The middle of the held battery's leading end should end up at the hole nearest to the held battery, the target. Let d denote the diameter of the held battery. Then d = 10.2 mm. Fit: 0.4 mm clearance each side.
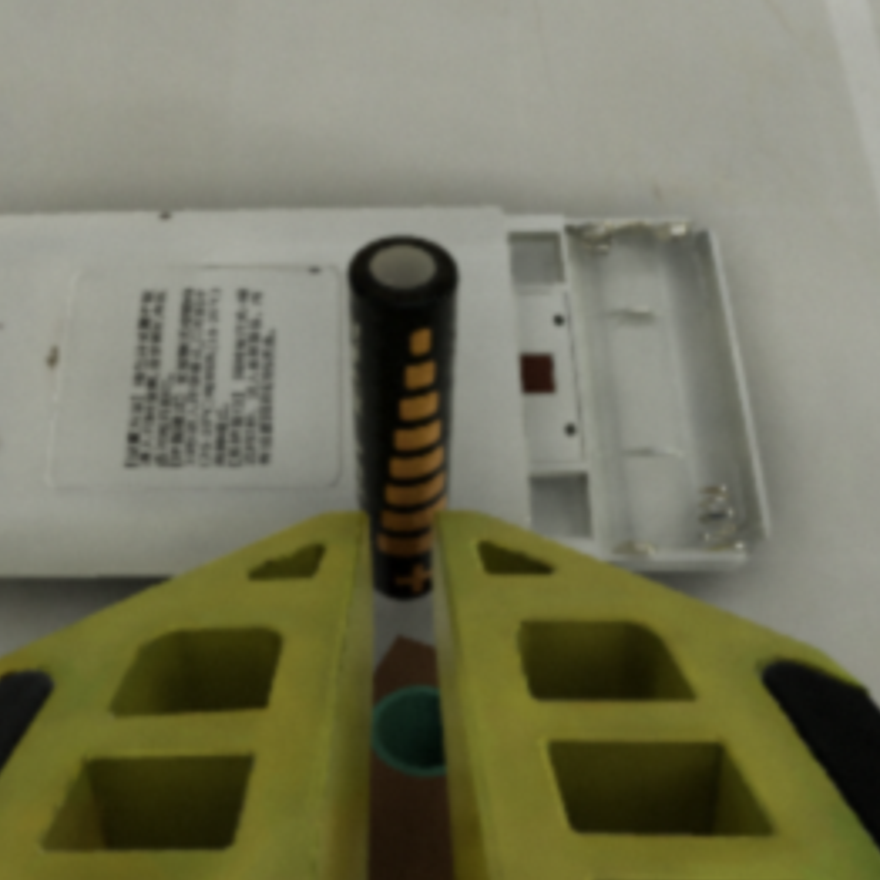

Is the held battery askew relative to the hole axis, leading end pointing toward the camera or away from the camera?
Away
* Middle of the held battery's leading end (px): (402, 566)
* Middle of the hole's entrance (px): (423, 728)
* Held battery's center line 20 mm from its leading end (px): (402, 449)
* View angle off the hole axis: 49°
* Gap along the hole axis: 20.6 mm
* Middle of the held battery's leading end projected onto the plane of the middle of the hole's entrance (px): (405, 728)
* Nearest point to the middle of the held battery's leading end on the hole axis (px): (421, 566)
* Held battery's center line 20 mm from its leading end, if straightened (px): (399, 401)
